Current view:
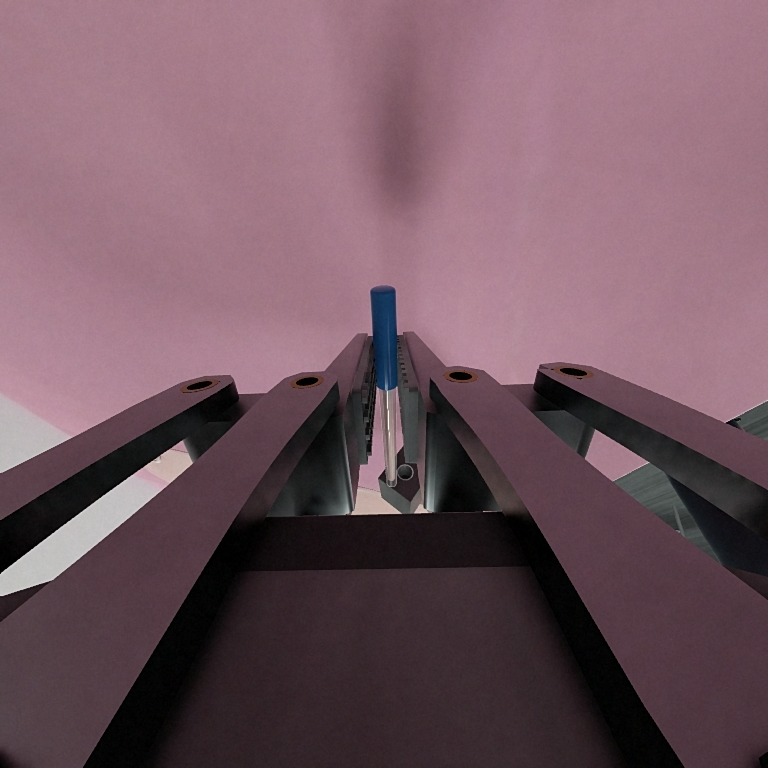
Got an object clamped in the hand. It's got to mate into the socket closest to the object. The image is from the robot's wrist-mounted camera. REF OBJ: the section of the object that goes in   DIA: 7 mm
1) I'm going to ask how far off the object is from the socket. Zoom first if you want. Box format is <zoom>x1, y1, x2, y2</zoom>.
<zoom>340, 420, 440, 520</zoom>
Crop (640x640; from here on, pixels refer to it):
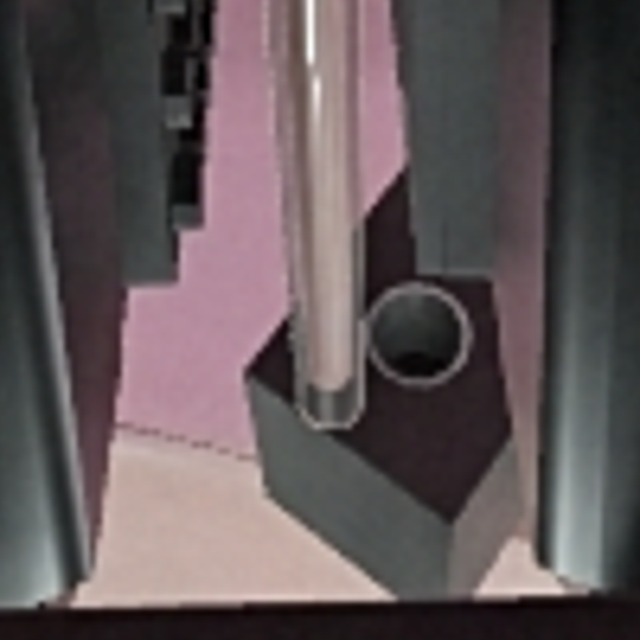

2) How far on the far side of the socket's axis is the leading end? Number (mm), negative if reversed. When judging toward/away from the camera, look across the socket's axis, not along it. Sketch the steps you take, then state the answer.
Leading end at [331, 402], socket at [417, 334]
Gap along the axis ≈ 2.3 mm
Pushed straight in, it lands at [332, 411]
Its miss has a component of 75.2 px closer to the camera
Scale that way ≈ 9.42 px/mm
Offset = 75.2 / 9.42 = 8.0 mm
Final answer: -8.0

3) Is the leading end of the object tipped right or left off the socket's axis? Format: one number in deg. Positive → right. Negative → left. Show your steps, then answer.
Leading end at [331, 402]
50 mm back along its center line: [316, 84]
If it were straight, that would be at [306, 145]
The difference has a component of 10.1 px right
At about 12.42 px/mm, that's 10.1 / 12.42 = 0.8 mm
Its rear end leans asin(0.8 / 50) = 1° that way, so its leading end points left
Final answer: -1

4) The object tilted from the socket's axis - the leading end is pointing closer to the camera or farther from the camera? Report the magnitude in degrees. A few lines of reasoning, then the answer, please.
If it were straight, the object would be seen about 22° from end-on
It's seen about 29° from end-on
Its rear end leans 29 - 22 = 7° farther from the camera, so its leading end points closer to the camera
Final answer: Closer, 7°

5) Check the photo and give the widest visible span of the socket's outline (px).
93 px

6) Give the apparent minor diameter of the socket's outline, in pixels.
88 px

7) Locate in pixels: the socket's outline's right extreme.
[464, 332]

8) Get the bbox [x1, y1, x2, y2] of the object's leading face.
[297, 371, 364, 434]

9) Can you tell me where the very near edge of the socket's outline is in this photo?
[420, 380]

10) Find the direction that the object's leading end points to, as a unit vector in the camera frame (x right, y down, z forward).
[0.04, 0.77, 0.63]
